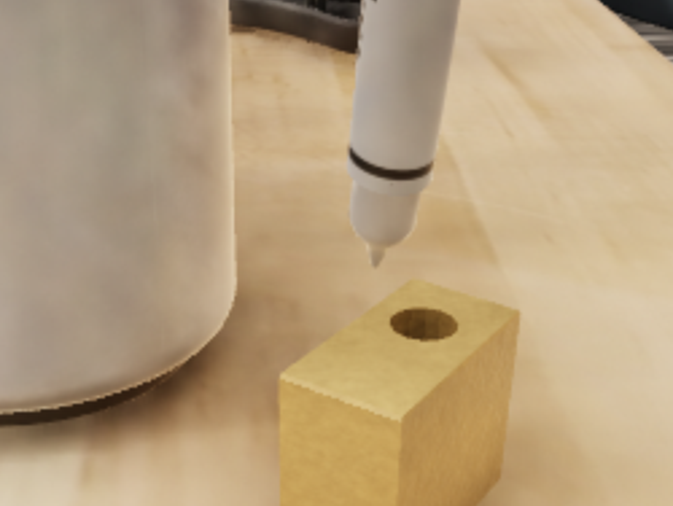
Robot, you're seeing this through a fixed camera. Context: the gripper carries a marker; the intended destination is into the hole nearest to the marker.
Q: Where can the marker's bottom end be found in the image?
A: (374, 266)
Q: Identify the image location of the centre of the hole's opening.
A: (424, 323)
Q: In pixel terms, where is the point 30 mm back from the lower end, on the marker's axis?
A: (405, 57)
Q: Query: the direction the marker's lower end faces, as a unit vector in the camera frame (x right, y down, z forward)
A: [-0.16, 0.70, 0.69]
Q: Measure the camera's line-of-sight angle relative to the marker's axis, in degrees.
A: 52°
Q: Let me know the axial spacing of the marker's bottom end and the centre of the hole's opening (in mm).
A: 8.0 mm
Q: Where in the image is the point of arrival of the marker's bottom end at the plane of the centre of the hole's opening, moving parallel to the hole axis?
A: (372, 319)
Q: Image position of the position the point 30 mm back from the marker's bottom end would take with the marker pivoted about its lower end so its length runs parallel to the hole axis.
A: (384, 33)
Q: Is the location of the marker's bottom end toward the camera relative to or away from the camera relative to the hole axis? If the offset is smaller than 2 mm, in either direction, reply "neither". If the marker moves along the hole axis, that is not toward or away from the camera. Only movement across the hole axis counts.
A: neither
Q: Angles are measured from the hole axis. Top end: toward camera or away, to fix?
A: away
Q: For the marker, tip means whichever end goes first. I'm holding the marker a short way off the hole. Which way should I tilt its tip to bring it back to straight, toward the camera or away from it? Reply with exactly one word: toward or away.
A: toward
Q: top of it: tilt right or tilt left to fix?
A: left
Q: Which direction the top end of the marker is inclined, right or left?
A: It is inclined to the right.
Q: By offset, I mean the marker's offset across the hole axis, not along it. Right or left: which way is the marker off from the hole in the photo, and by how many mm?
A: Left, 7.0 mm
